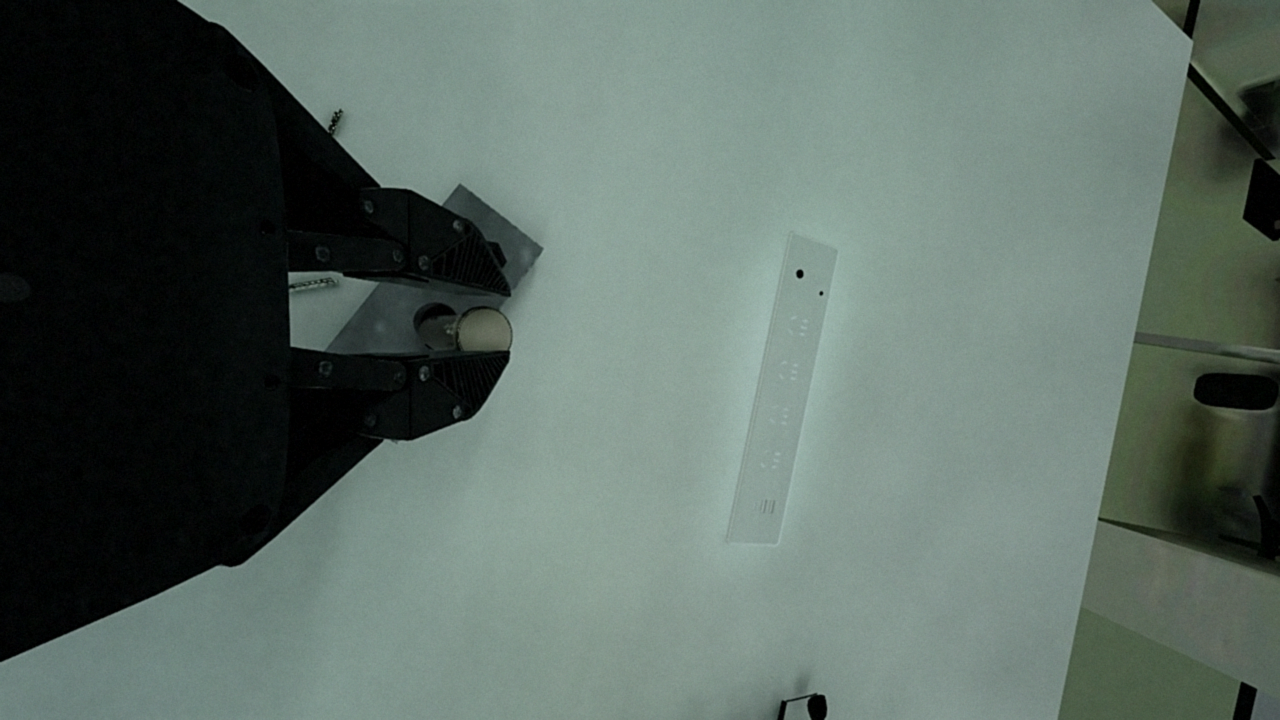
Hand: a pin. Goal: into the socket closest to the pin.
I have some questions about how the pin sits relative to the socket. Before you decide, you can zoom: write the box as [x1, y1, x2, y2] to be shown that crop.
[290, 240, 490, 440]
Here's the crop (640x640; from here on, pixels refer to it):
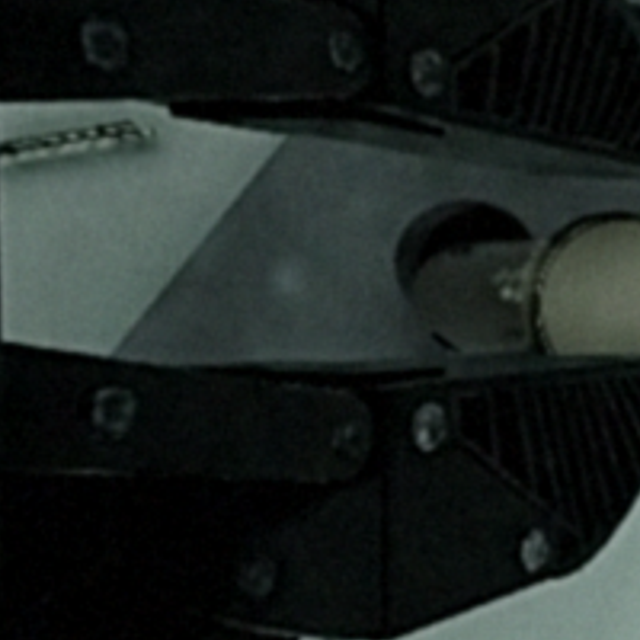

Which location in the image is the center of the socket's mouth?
(468, 265)

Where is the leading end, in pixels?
(471, 298)

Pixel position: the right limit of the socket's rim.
(540, 266)

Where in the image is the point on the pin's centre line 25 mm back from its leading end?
(524, 301)

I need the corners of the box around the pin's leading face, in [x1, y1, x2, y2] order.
[411, 242, 529, 353]

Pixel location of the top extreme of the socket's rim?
(466, 199)

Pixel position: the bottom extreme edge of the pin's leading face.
(473, 353)

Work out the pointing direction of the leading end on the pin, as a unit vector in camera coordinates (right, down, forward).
[-0.70, -0.06, 0.71]

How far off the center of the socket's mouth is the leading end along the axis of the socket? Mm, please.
Hard to tell from nearly end-on: roughly 0 to 26 mm. A side view would settle it.

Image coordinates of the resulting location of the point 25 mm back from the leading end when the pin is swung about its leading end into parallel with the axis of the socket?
(450, 299)

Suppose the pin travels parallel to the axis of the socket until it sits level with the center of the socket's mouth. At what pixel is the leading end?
(478, 297)

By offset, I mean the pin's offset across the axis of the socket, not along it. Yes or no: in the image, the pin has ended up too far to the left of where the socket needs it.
No

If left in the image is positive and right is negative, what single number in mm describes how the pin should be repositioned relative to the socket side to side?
+1 mm

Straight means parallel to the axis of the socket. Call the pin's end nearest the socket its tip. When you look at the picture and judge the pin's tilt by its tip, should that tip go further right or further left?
The tip should go further right.

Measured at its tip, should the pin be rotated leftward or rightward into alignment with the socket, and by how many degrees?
Rightward, 25°

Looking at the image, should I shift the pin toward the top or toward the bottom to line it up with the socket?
Shift it toward the top of the image.

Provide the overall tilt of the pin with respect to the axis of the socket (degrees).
25
